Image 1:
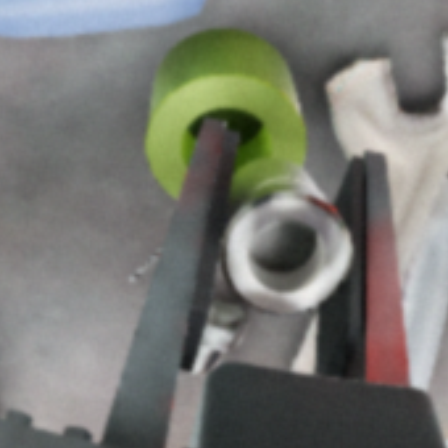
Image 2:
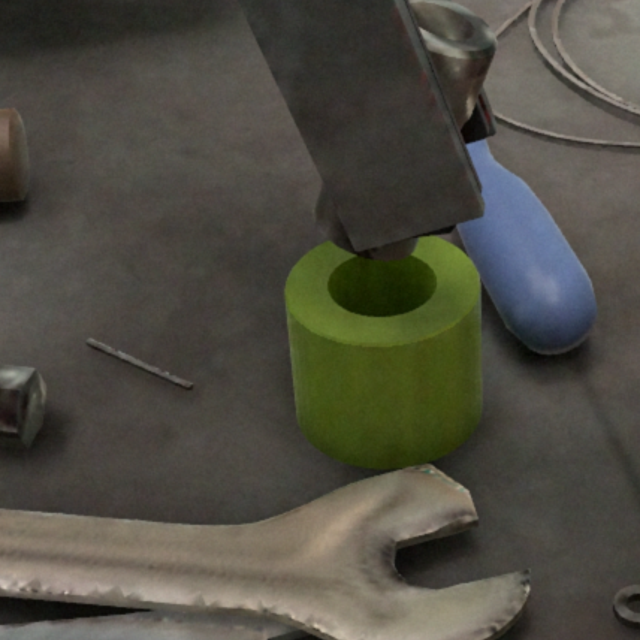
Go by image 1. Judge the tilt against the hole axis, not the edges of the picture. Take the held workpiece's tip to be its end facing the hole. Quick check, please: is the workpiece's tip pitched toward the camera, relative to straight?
No

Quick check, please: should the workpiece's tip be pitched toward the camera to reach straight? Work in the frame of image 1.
Yes

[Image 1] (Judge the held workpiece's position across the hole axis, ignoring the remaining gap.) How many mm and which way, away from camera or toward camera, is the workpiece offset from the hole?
4.0 mm away from the camera.

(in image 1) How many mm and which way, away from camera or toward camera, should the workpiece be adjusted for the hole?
4.0 mm toward the camera.

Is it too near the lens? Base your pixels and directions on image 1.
No

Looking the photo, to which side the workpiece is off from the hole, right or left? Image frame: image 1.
Right

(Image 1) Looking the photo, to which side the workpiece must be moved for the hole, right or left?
Left

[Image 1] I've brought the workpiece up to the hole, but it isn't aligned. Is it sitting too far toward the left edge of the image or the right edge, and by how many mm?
The right edge, 8.7 mm
